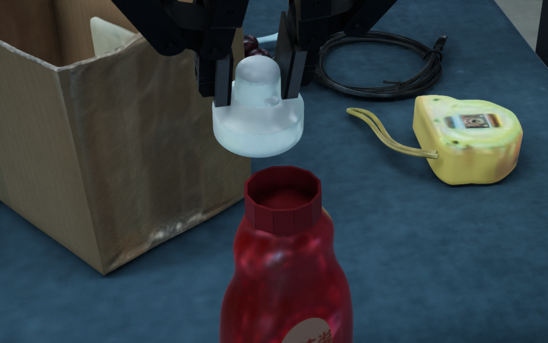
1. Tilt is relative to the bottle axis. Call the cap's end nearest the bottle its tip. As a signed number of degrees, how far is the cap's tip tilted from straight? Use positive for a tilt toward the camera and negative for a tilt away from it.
-8°
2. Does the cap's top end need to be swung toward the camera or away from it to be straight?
The top end needs to be swung away from the camera.
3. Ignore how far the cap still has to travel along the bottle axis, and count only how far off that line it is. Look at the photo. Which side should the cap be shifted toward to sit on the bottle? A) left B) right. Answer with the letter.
B
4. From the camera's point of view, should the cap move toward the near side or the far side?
Toward the near side.
